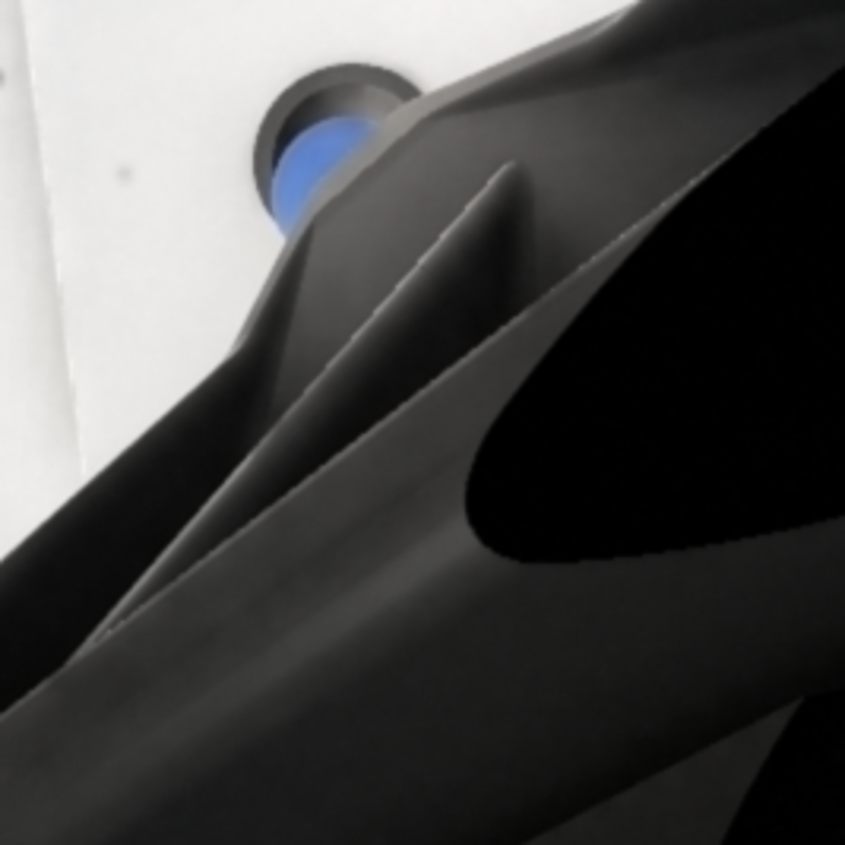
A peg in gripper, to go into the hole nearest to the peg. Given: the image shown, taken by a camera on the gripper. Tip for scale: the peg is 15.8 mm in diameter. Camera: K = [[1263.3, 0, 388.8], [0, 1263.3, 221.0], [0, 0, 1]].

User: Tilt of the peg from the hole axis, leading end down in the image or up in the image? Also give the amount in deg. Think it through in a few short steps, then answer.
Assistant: Leading end at (345, 192)
10 mm back along its center line: (374, 208)
If it were straight, that would be at (355, 216)
The difference has a component of 7.0 px up in the image
At about 10.12 px/mm, that's 7.0 / 10.12 = 0.7 mm
Its tail end leans asin(0.7 / 10) = 4° that way, so its leading end points down in the image
=> 4° down
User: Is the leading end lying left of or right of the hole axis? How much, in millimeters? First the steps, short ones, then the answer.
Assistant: Leading end at (345, 192), hole at (351, 161)
Gap along the axis ≈ 6.8 mm
Pushed straight in, it lands at (338, 177)
Its miss has a component of 13.1 px left
Scale that way ≈ 9.21 px/mm
Offset = 13.1 / 9.21 = 1.4 mm
=> 1.4 mm left
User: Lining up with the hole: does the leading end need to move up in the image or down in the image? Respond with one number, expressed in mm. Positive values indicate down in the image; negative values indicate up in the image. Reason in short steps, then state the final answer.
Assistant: Leading end at (345, 192), hole at (351, 161)
Gap along the axis ≈ 6.8 mm
Pushed straight in, it lands at (338, 177)
Its miss has a component of 15.7 px down in the image
Scale that way ≈ 9.03 px/mm
Offset = 15.7 / 9.03 = 1.7 mm
=> -1.7
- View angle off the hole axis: 13°
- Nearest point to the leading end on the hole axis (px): (358, 175)
